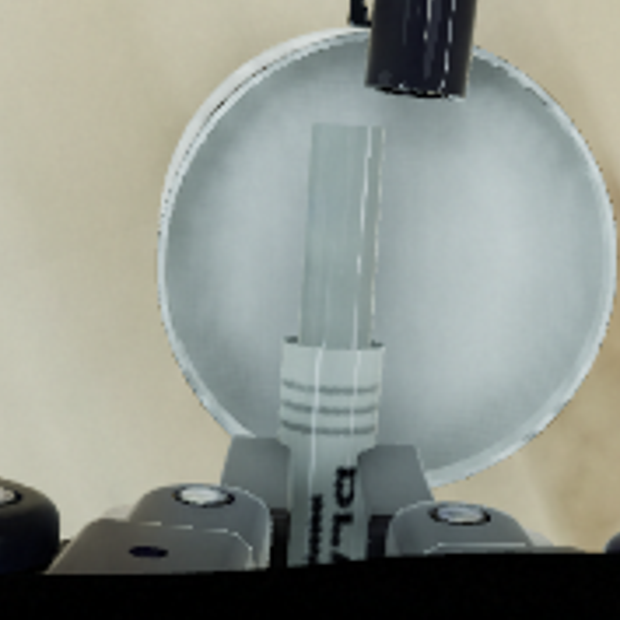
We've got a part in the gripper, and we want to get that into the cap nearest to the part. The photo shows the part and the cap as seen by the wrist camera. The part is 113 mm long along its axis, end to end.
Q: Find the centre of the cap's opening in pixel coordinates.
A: (414, 94)
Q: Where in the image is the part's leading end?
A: (347, 126)
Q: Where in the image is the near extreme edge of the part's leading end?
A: (346, 124)
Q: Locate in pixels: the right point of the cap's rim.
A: (456, 99)
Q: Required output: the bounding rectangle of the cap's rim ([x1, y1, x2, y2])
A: [373, 88, 455, 99]
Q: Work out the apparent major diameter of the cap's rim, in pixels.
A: 83 px
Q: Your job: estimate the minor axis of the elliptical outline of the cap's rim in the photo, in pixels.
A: 6 px
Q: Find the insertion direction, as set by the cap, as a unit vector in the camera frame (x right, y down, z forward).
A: [0.13, -0.99, 0.04]
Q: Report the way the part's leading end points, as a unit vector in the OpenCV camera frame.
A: [0.06, -1.00, 0.06]
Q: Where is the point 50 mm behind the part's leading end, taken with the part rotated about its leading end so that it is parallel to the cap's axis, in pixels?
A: (293, 520)
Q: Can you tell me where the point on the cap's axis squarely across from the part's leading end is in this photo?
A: (409, 134)
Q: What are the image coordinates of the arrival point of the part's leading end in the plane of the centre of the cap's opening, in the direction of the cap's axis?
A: (352, 85)
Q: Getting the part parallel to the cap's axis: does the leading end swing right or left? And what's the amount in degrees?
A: right, 4.1°
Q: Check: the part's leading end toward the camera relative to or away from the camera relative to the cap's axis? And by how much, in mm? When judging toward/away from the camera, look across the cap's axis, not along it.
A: Can't tell exactly from this view: somewhere between 19.0 mm toward and 5.0 mm away. I'd look again from closer, or from another side.
